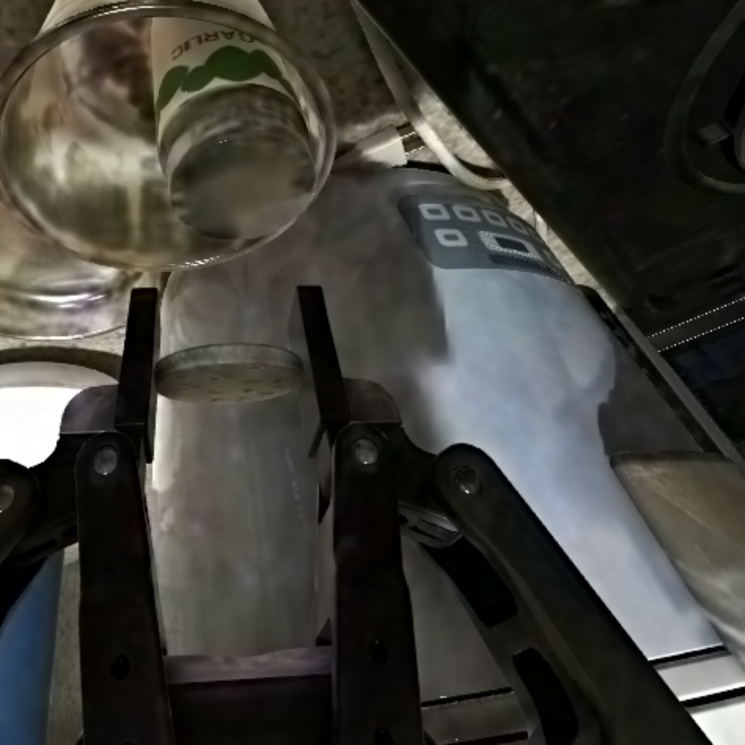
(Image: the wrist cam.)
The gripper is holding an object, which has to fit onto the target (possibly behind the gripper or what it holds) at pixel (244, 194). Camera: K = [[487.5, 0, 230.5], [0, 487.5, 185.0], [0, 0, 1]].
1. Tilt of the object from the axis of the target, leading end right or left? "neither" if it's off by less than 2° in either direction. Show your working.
Leading end at (228, 366)
10 mm back along its center line: (230, 407)
If it were straight, that would be at (233, 405)
The difference has a component of 3.7 px left
At about 4.04 px/mm, that's 3.7 / 4.04 = 0.9 mm
Its back end leans asin(0.9 / 10) = 5° that way, so its leading end points right
=> Right
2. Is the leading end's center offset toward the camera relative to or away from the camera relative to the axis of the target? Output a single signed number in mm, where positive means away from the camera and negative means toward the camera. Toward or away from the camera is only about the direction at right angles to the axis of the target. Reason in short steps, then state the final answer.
Leading end at (228, 366), target at (244, 194)
Gap along the axis ≈ 34.5 mm
Pushed straight on, it lands at (214, 260)
Its miss has a component of 59.8 px away from the camera
Scale that way ≈ 2.21 px/mm
Offset = 59.8 / 2.21 = 27.1 mm
=> 27.1
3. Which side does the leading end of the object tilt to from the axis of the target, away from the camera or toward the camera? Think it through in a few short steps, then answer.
Leading end at (228, 366)
10 mm back along its center line: (230, 407)
If it were straight, that would be at (233, 405)
The difference has a component of 2.4 px away from the camera
At about 1.59 px/mm, that's 2.4 / 1.59 = 1.5 mm
Its back end leans asin(1.5 / 10) = 9° that way, so its leading end points toward the camera
=> Toward
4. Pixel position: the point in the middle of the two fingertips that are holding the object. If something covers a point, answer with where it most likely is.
(226, 304)
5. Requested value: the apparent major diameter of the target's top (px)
150
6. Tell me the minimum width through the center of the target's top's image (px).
104
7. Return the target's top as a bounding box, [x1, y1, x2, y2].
[169, 135, 317, 242]
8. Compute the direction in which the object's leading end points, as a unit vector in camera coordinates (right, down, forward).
[-0.05, -0.80, 0.59]
